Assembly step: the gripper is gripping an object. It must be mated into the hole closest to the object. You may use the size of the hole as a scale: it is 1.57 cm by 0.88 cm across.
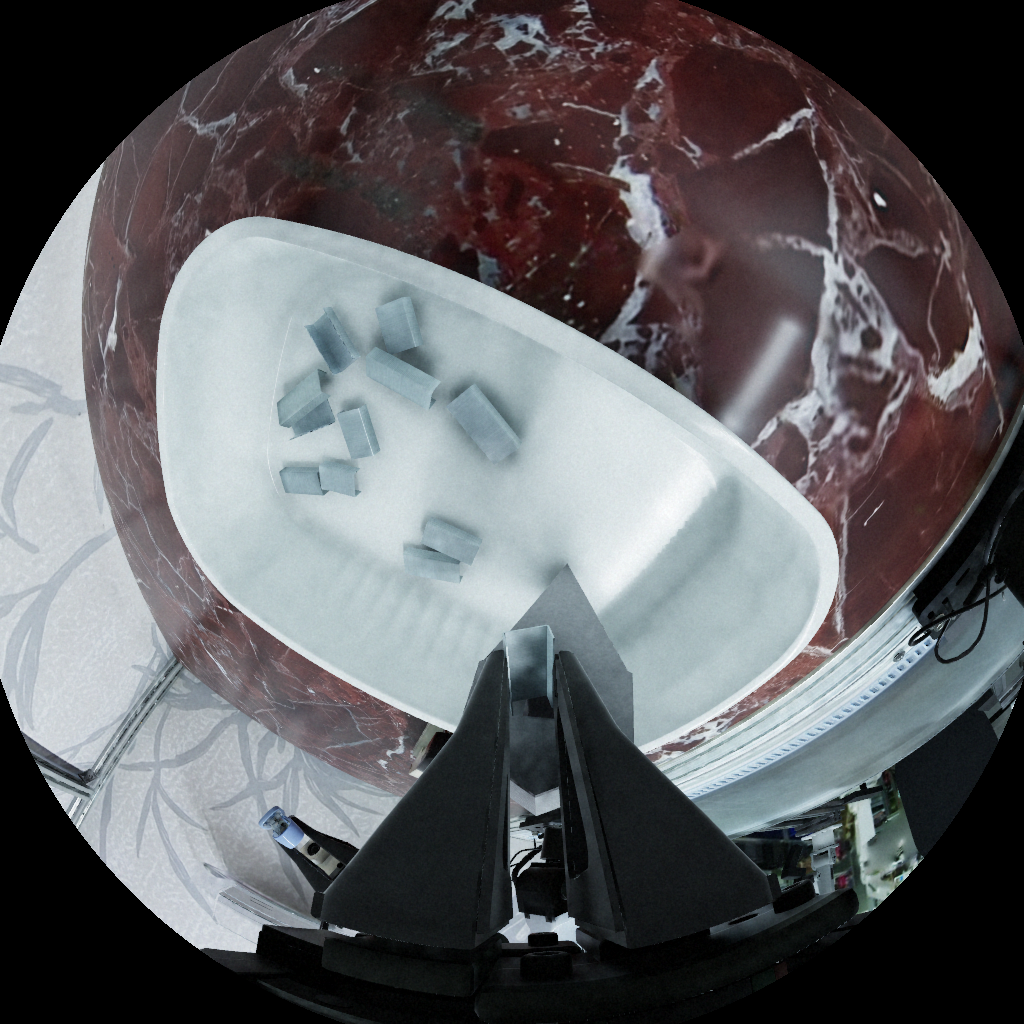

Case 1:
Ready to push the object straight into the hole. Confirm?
Not yet. Swing the object's tail end 10° closer to the camera, pivoting on its leading end. Roll it 22° clockwise, as seen from its tail end. Shift the object 0.0060 m right. Then slide it straight in.
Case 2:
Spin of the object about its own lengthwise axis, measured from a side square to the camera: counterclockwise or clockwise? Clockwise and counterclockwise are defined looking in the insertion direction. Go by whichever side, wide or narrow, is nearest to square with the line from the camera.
Counterclockwise
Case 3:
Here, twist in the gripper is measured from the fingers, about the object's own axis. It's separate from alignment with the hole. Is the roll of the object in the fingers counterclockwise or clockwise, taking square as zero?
Counterclockwise
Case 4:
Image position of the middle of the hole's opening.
x=549, y=706
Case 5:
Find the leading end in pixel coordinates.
x=530, y=704
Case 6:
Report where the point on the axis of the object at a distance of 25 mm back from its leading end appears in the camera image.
x=528, y=647
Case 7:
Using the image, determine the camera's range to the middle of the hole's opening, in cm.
12.3 cm
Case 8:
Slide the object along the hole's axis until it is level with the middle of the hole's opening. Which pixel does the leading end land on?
x=530, y=707
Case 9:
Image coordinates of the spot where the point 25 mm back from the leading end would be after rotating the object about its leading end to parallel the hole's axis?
x=527, y=658
